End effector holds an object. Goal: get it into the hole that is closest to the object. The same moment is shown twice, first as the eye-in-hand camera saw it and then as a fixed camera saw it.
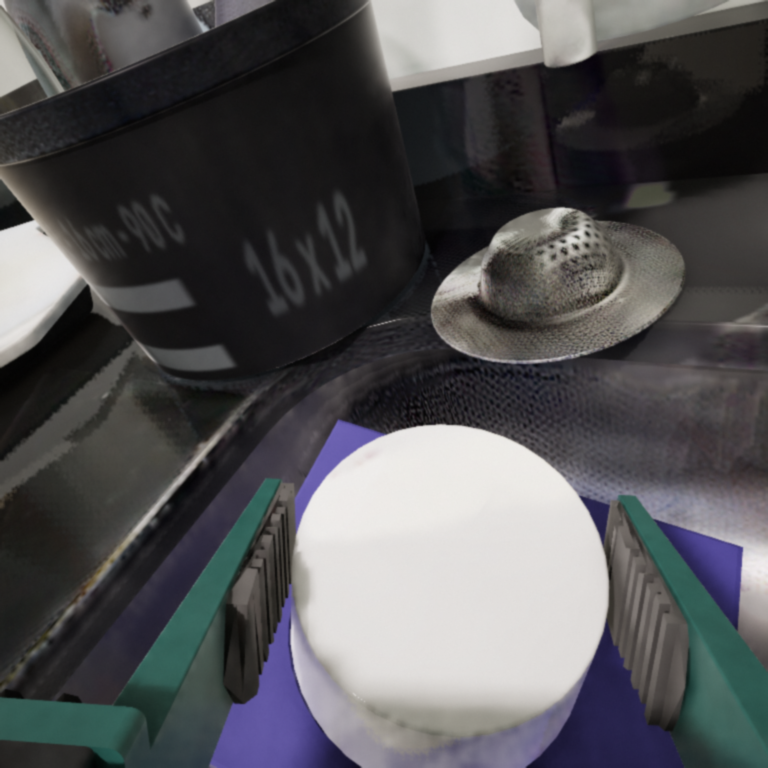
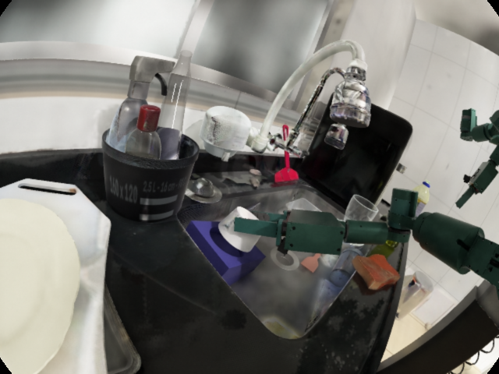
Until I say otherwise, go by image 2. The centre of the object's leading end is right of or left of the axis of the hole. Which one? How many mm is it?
Right, 5 mm

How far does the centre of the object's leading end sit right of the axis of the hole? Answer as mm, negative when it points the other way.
5

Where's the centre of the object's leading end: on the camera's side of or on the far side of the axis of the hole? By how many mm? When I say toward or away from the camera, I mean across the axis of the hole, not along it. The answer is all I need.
Far side, 3 mm

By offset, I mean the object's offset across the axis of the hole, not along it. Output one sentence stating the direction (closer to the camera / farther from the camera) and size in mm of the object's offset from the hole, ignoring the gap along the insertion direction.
The object is 3 mm farther from the camera.

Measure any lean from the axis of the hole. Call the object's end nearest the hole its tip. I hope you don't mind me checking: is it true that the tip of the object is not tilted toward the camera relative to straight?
No

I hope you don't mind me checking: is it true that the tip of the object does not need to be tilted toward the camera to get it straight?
Yes
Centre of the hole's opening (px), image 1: (425, 620)
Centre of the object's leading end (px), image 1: (436, 620)
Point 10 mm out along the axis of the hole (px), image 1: (425, 609)
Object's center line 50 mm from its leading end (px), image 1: (448, 556)
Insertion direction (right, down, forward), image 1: [0.05, 0.62, 0.78]
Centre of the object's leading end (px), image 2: (235, 236)
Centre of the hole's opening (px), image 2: (227, 241)
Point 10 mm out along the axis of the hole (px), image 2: (230, 237)
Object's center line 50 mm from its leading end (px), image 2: (251, 218)
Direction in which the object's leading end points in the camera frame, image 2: [-0.63, 0.76, 0.16]
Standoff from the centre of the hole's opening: 16 mm
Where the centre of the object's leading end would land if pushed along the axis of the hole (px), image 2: (230, 242)
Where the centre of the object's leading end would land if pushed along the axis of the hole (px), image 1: (435, 638)
